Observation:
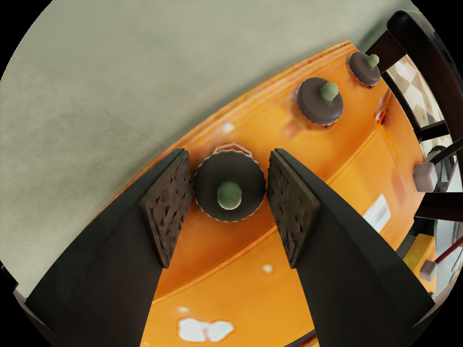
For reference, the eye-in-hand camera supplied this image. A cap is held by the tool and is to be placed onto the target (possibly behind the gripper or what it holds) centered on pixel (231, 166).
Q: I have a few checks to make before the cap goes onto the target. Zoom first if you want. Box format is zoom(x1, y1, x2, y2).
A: zoom(150, 130, 310, 290)
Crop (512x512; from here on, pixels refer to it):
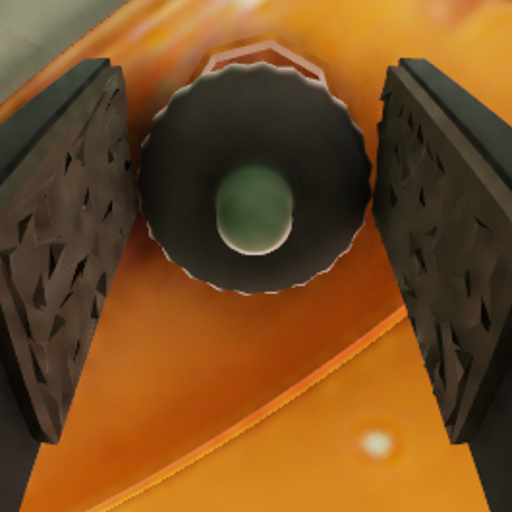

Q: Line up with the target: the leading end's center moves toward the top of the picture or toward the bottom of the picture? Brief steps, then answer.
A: Leading end at [254, 173], target at [259, 116]
Gap along the axis ≈ 7.0 mm
Pushed straight on, it lands at [255, 173]
Its miss has a component of 56.7 px toward the bottom of the picture
Scale that way ≈ 5.77 px/mm
Offset = 56.7 / 5.77 = 9.8 mm
=> up

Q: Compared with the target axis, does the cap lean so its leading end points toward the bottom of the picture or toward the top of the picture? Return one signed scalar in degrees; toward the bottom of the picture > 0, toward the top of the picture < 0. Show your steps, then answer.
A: Leading end at [254, 173]
20 mm back along its center line: [254, 215]
If it were straight, that would be at [251, 172]
The difference has a component of 42.9 px toward the bottom of the picture
At about 8.02 px/mm, that's 42.9 / 8.02 = 5.3 mm
Its tail end leans asin(5.3 / 20) = 15° that way, so its leading end points toward the top of the picture
=> -15
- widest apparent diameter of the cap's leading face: 221 px
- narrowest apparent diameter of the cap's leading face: 213 px
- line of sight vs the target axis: 6°
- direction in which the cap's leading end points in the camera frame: [-0.01, -0.20, 0.98]
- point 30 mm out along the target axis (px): [256, 90]
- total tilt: 16°
